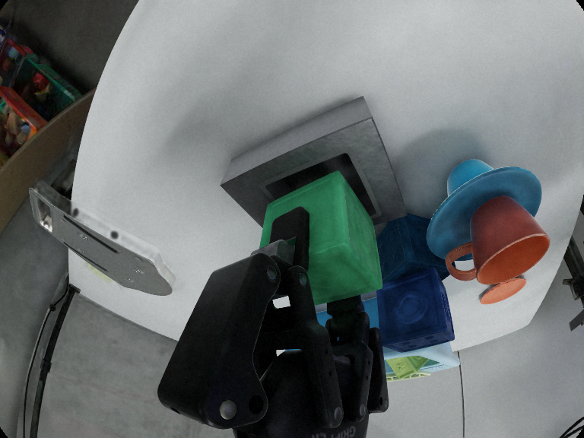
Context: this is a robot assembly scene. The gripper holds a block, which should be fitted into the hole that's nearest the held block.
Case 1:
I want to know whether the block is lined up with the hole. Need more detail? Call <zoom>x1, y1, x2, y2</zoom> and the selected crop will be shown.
<zoom>240, 110, 440, 310</zoom>
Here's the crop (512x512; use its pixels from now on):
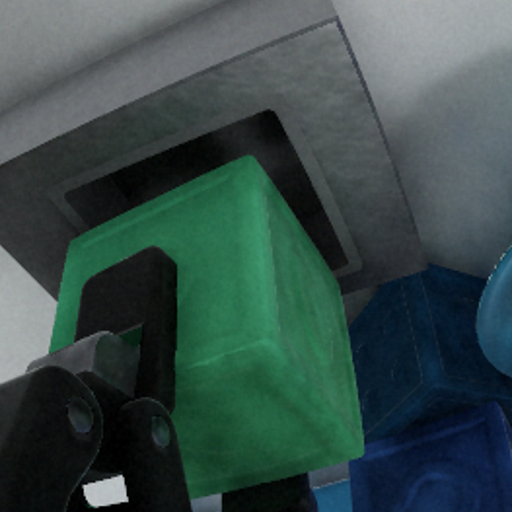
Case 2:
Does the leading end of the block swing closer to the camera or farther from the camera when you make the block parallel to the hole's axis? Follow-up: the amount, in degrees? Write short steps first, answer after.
If it were straight, the block would be seen about 47° from end-on
It's seen about 47° from end-on
Its back end leans 47 - 47 = 0°
Answer: 0°
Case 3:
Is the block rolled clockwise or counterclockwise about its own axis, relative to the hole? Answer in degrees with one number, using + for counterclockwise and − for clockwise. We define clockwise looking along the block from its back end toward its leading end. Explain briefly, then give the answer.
Across its leading end, its midline runs from (127, 295) to (301, 222)
Matched to the hole, that would run from (122, 291) to (304, 227)
So it's rolled about 4° counterclockwise
Answer: 4
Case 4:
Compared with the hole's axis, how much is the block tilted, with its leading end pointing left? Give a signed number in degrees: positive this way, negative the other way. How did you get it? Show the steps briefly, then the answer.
Leading end at (209, 261)
50 mm back along its center line: (212, 429)
If it were straight, that would be at (206, 429)
The difference has a component of 5.9 px right
At about 4.6 px/mm, that's 5.9 / 4.6 = 1.3 mm
Its back end leans asin(1.3 / 50) = 1° that way, so its leading end points left
Answer: 1
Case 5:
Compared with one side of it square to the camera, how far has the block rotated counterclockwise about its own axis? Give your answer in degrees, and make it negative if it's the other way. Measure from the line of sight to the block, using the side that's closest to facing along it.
29
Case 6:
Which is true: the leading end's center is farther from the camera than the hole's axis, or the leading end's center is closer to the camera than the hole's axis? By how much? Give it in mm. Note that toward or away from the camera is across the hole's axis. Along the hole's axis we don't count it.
farther, 8.9 mm
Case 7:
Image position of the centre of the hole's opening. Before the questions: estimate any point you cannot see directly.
(213, 230)
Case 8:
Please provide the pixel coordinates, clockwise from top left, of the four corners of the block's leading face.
(67, 238), (251, 148), (340, 282), (177, 343)
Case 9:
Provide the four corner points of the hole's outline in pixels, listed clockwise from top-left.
(60, 194), (273, 106), (350, 265), (168, 320)
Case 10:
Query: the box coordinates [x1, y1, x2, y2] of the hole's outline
[60, 106, 350, 320]
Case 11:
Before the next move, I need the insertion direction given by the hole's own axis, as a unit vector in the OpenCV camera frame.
[0.09, -0.75, 0.66]
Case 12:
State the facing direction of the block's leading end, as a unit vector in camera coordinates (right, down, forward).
[0.06, -0.74, 0.66]
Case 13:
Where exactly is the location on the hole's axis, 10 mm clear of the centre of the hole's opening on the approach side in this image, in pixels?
(213, 259)
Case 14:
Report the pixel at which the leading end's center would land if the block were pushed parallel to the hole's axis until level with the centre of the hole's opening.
(209, 254)
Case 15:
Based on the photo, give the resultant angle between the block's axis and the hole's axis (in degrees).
2°
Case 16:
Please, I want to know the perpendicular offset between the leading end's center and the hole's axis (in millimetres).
9.0 mm
